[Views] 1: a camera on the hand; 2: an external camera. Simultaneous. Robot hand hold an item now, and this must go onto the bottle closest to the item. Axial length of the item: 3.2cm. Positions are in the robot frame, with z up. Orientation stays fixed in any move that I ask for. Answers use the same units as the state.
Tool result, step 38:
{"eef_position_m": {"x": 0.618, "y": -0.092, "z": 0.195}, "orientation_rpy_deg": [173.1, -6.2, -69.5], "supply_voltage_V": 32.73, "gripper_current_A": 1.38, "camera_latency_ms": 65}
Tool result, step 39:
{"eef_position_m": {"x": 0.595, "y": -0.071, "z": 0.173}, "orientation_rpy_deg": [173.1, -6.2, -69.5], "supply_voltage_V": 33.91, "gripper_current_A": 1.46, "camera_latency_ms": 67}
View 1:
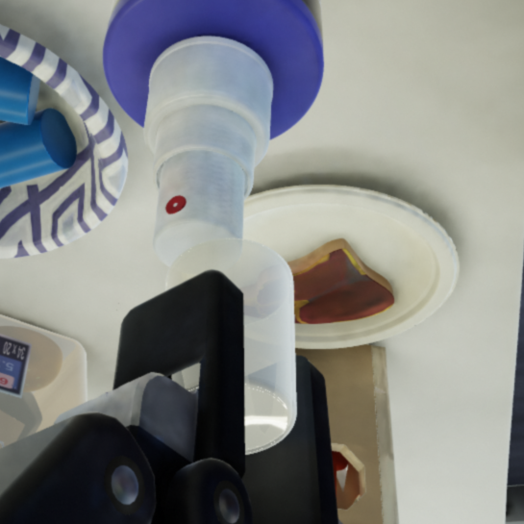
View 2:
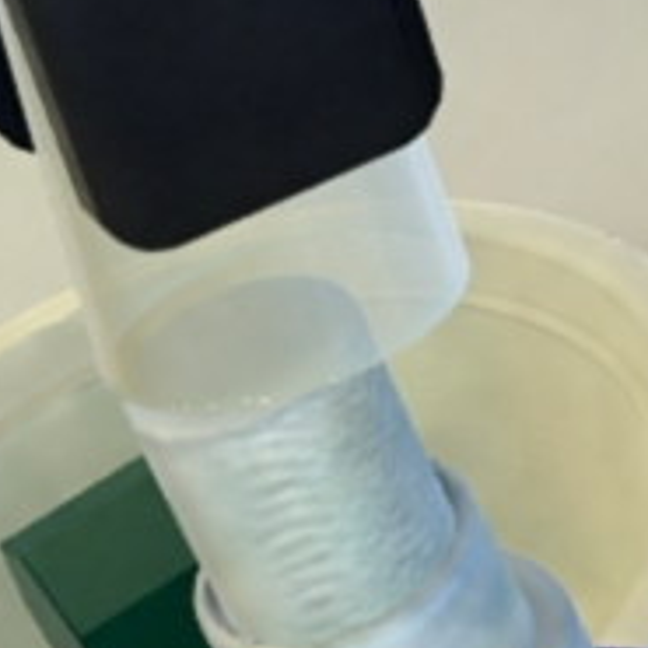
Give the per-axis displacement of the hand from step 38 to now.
{"x": -0.023, "y": 0.021, "z": -0.022}

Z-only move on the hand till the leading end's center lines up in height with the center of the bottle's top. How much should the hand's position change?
{"x": 0.000, "y": 0.000, "z": -0.005}

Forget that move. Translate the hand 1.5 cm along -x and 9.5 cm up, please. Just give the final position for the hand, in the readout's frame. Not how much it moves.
{"x": 0.580, "y": -0.071, "z": 0.268}
